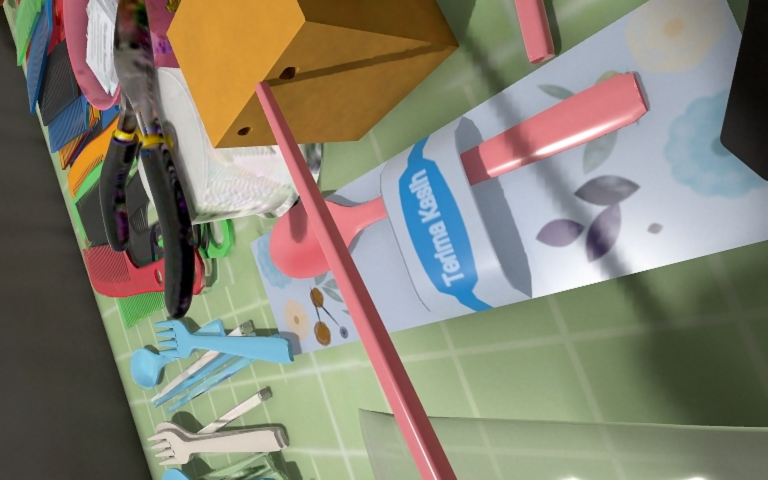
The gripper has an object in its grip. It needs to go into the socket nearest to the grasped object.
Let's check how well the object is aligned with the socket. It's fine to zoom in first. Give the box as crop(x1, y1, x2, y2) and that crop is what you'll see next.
crop(170, 40, 310, 180)
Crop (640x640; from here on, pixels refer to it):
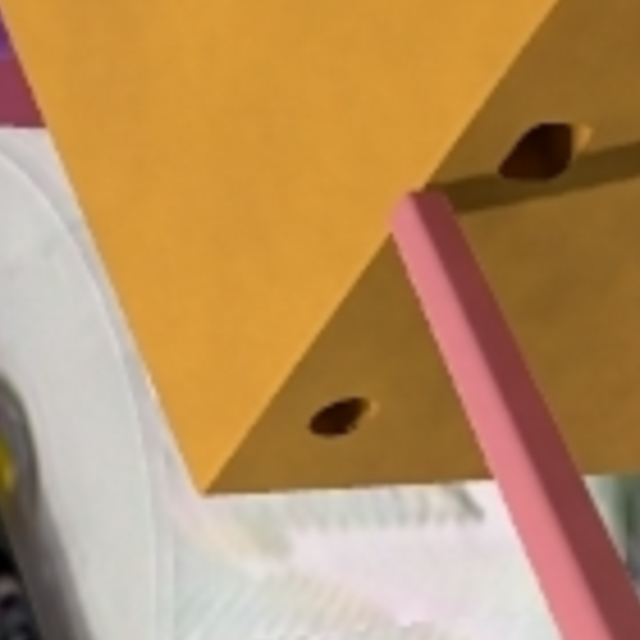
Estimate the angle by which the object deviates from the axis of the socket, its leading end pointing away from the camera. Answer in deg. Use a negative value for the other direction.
+6
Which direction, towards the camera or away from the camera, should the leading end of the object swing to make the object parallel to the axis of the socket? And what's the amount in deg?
towards, 6°
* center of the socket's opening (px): (545, 152)
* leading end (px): (417, 209)
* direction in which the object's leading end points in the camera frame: [-0.42, -0.87, 0.26]
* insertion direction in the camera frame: [-0.41, -0.90, 0.16]
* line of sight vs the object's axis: 54°
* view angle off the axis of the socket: 60°
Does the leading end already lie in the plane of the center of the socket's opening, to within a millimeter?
yes
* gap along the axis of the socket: 0 mm
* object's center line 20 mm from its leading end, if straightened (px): (550, 513)
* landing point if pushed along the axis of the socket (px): (415, 206)
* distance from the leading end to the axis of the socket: 8 mm
